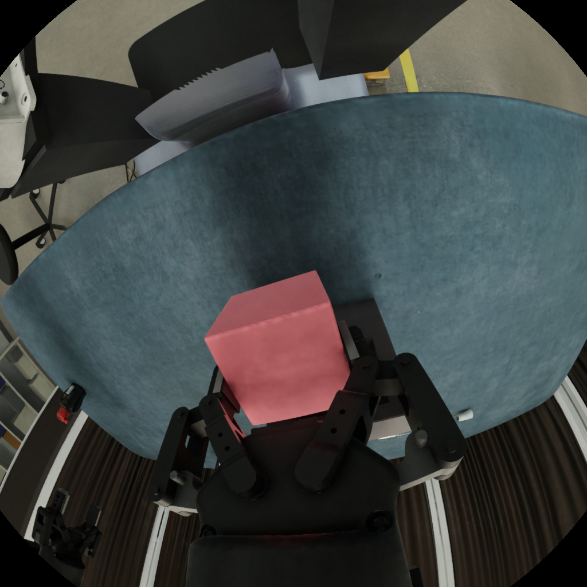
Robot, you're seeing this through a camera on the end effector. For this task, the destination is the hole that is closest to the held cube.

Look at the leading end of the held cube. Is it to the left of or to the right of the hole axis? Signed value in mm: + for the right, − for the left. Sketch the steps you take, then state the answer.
Leading end at (301, 383), hole at (336, 375)
Gap along the axis ≈ 9.4 mm
Pushed straight in, it lands at (305, 390)
Its miss has a component of 34.5 px to the left
Scale that way ≈ 1.29 px/mm
Offset = 34.5 / 1.29 = 26.7 mm
=> -26.7

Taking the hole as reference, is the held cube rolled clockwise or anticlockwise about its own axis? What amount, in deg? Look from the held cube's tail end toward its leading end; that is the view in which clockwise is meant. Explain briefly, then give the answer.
Across its leading end, its midline runs from (258, 393) to (347, 371)
Matched to the hole, that would run from (258, 390) to (348, 374)
So it's rolled about 6° anticlockwise
=> anticlockwise, 6°

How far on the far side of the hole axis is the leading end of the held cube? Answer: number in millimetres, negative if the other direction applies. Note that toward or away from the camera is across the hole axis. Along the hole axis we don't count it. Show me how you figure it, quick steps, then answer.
Leading end at (301, 383), hole at (336, 375)
Gap along the axis ≈ 9.4 mm
Pushed straight in, it lands at (305, 390)
Its miss has a component of 3.0 px nearer to the camera
Scale that way ≈ 0.98 px/mm
Offset = 3.0 / 0.98 = 3.1 mm
=> -3.1

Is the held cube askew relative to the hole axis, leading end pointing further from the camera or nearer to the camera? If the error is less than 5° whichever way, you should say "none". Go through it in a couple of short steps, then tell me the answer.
If it were straight, the held cube would be seen about 41° from end-on
It's seen about 52° from end-on
Its tail end leans 52 - 41 = 11° further from the camera, so its leading end points nearer to the camera
=> nearer

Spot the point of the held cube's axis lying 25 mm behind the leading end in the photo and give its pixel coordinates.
(291, 357)

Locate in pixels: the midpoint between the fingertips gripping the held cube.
(286, 347)

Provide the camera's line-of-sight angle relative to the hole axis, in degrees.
40°

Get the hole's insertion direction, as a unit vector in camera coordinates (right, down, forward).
[0.30, 0.82, 0.49]

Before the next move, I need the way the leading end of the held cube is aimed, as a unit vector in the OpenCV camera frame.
[0.30, 0.90, 0.30]

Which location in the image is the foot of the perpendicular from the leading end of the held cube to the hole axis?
(333, 367)

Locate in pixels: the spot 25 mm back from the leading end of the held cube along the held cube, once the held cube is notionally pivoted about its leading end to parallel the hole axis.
(291, 362)
